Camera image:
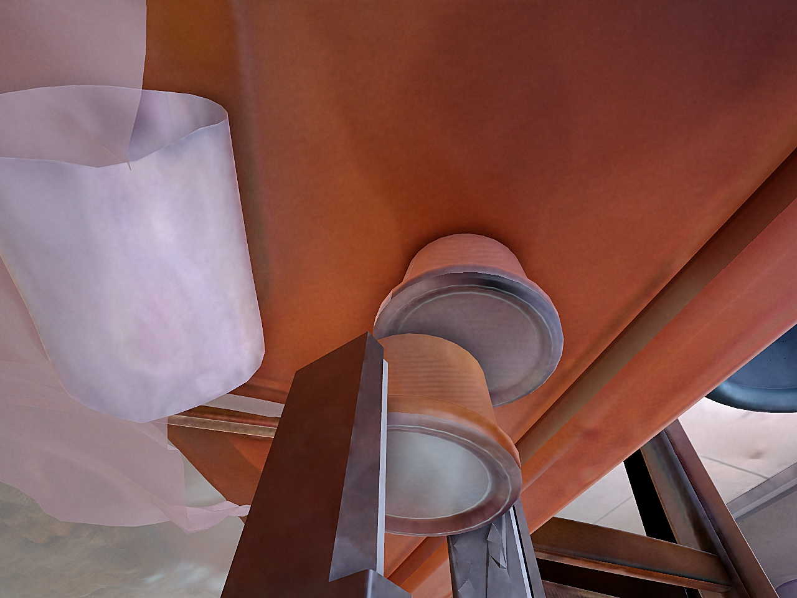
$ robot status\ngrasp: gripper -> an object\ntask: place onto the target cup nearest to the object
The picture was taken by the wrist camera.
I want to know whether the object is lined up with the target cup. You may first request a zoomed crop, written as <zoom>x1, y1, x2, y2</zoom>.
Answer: <zoom>210, 168, 640, 598</zoom>
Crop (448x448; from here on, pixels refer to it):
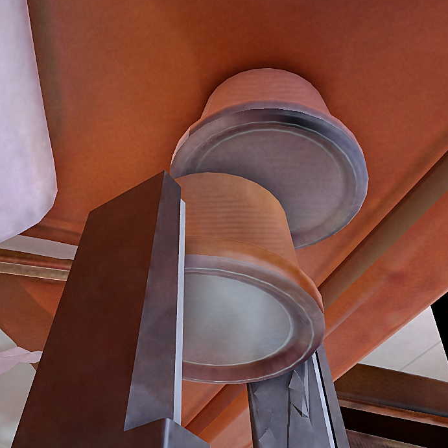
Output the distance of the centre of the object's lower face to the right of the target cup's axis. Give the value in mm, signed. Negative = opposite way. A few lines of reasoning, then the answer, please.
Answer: Leading end at (215, 220), target cup at (266, 192)
Gap along the axis ≈ 1.9 mm
Pushed straight on, it lands at (216, 213)
Its miss has a component of 49.5 px to the left
Scale that way ≈ 4.71 px/mm
Offset = 49.5 / 4.71 = 10.5 mm
=> -10.5
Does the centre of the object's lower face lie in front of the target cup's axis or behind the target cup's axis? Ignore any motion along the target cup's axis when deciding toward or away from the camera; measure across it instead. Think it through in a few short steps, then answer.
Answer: Leading end at (215, 220), target cup at (266, 192)
Gap along the axis ≈ 1.9 mm
Pushed straight on, it lands at (216, 213)
Its miss has a component of 23.2 px away from the viewer
Scale that way ≈ 3.3 px/mm
Offset = 23.2 / 3.3 = 7.0 mm
=> behind
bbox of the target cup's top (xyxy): [168, 111, 368, 255]
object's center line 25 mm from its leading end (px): (206, 328)
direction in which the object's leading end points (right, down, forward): [0.10, -0.63, 0.77]
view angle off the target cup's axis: 45°
